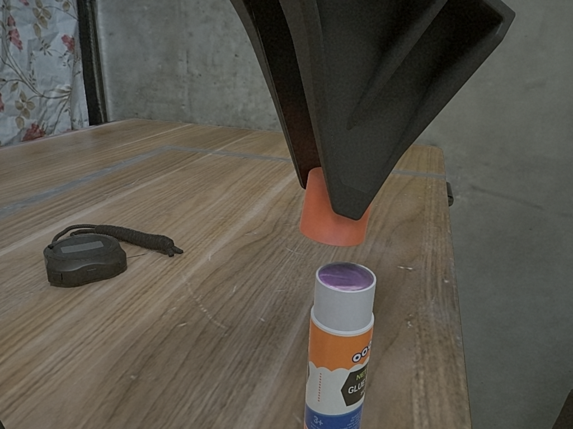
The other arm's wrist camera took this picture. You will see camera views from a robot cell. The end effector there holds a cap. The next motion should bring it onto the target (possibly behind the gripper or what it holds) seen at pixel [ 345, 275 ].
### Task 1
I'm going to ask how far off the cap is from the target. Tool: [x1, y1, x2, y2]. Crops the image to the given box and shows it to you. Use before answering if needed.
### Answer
[250, 190, 410, 350]
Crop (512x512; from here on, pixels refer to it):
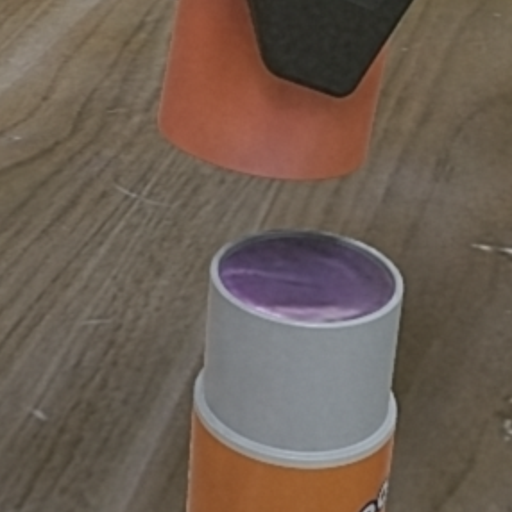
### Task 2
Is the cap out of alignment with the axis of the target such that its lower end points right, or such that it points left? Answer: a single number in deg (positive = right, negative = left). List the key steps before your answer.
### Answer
Lower end at (261, 136)
10 mm back along its center line: (274, 64)
If it were straight, that would be at (266, 64)
The difference has a component of 7.8 px right
At about 7.98 px/mm, that's 7.8 / 7.98 = 1.0 mm
Its tail end leans asin(1.0 / 10) = 6° that way, so its lower end points left
Answer: -6
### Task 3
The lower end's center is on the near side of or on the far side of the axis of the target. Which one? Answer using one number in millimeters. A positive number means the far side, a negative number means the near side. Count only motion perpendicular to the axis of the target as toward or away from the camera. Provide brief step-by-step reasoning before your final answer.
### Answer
Lower end at (261, 136), target at (306, 273)
Gap along the axis ≈ 15.5 mm
Pushed straight on, it lands at (253, 242)
Its miss has a component of 25.9 px to the far side
Scale that way ≈ 3.76 px/mm
Offset = 25.9 / 3.76 = 6.9 mm
Answer: +6.9
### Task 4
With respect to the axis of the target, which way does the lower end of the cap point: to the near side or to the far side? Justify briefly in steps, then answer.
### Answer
Lower end at (261, 136)
10 mm back along its center line: (274, 64)
If it were straight, that would be at (266, 64)
The difference has a component of 1.6 px to the far side
At about 2.86 px/mm, that's 1.6 / 2.86 = 0.6 mm
Its tail end leans asin(0.6 / 10) = 3° that way, so its lower end points to the near side
Answer: near side
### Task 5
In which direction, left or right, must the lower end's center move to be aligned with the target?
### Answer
right
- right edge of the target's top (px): (404, 283)
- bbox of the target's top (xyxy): [209, 227, 404, 325]
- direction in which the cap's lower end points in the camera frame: [-0.13, 0.93, 0.34]
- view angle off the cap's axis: 69°
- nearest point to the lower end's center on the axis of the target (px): (316, 164)
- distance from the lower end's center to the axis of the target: 10.0 mm
